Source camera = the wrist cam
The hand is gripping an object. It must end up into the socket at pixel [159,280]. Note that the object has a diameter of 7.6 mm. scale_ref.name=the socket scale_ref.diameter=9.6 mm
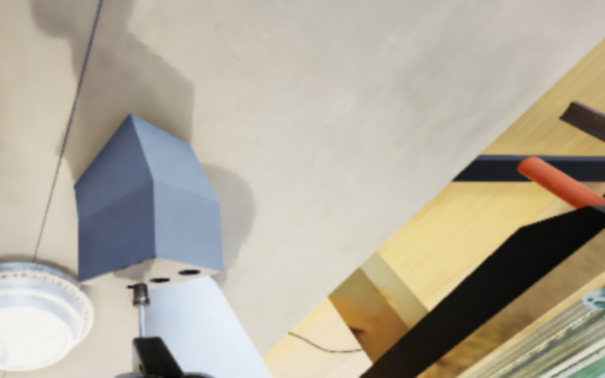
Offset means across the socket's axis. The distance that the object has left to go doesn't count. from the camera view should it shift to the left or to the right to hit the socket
to the right

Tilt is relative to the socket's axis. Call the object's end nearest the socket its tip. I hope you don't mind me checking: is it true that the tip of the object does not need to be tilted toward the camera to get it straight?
No
